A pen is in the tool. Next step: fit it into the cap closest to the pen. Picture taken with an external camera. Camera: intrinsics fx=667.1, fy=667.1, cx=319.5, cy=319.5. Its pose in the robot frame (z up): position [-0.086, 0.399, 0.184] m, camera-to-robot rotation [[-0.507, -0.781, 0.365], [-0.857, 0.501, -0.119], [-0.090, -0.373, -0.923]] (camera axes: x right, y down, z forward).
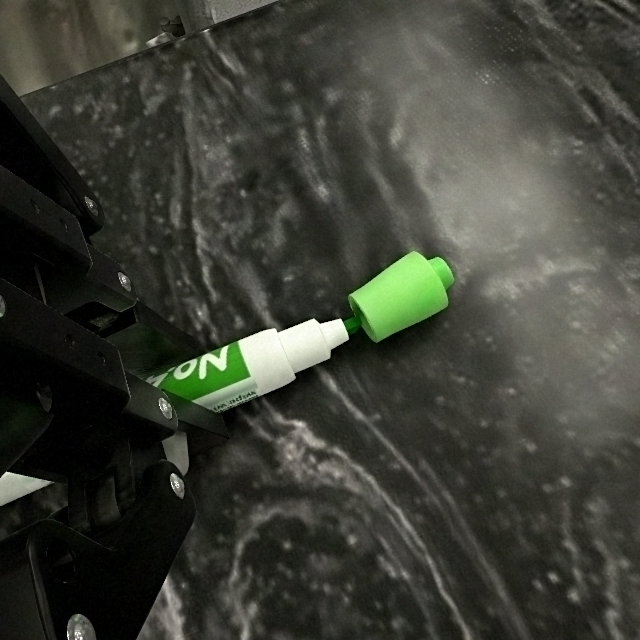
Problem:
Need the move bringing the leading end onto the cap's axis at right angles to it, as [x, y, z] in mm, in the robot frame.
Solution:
[0.1, 0.0, 0.5]

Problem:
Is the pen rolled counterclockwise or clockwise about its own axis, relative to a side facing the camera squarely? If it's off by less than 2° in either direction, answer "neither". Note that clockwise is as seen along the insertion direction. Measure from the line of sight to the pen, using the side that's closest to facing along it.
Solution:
Counterclockwise

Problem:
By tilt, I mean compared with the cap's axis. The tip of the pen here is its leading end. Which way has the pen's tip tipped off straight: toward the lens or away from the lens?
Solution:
Toward the lens, by 3°.

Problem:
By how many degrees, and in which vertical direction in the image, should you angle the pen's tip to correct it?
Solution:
8° up

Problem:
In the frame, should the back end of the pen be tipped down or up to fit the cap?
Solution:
down

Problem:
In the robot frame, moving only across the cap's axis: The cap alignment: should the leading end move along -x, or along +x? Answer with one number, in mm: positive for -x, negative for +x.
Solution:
-0.1

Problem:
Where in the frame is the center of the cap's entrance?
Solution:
(362, 319)

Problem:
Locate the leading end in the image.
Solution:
(360, 321)

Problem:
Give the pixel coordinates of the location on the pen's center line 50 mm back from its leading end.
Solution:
(195, 389)

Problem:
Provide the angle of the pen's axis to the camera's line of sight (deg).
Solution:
83°

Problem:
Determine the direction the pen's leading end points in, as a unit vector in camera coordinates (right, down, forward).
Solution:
[0.92, -0.38, 0.06]

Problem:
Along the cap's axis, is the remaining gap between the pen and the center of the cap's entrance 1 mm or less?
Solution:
Yes

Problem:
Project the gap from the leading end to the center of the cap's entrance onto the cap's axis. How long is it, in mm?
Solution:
0.5 mm

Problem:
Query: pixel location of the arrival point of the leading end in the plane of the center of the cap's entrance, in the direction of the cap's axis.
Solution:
(362, 320)

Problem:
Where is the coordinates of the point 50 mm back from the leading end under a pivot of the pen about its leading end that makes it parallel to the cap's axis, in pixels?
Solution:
(205, 412)

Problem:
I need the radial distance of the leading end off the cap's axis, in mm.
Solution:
0.5 mm
